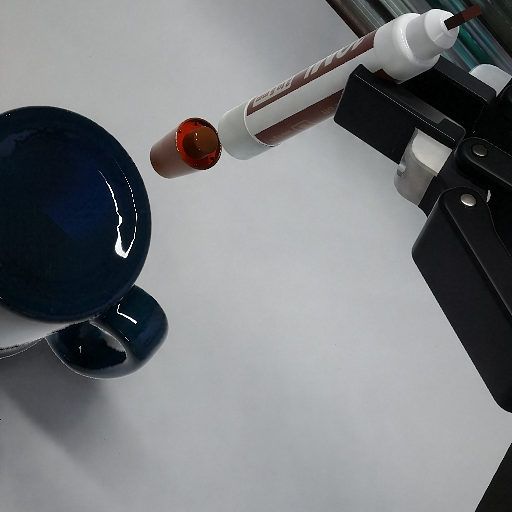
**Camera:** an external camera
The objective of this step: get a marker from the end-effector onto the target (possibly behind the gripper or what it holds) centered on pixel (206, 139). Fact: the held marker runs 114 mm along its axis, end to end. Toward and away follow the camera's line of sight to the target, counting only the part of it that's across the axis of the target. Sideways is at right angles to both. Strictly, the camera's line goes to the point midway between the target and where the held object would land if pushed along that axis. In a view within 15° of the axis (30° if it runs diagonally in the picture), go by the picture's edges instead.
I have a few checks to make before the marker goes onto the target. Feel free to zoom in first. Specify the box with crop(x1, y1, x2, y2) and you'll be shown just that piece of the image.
crop(170, 80, 340, 250)
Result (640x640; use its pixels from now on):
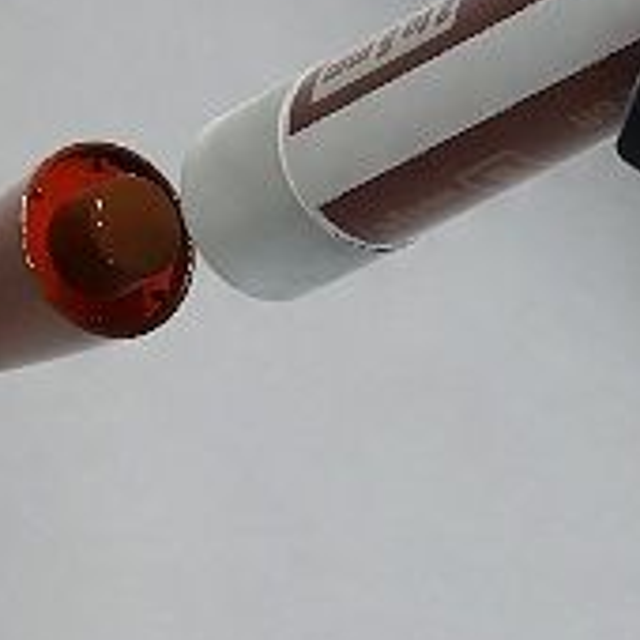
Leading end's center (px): [260, 208]
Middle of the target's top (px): [138, 224]
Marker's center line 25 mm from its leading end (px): [424, 122]
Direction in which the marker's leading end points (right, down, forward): [-0.57, 0.23, 0.79]
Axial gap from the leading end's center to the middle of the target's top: 16.7 mm
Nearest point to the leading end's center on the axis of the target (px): [234, 178]
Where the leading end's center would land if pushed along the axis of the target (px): [164, 254]
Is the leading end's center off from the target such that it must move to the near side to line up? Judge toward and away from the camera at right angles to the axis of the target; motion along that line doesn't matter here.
Yes
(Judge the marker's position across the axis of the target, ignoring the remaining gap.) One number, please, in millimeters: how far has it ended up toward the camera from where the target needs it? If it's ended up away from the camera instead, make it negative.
-1.1 mm
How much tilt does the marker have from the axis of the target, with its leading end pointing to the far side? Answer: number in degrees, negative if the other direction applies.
-3
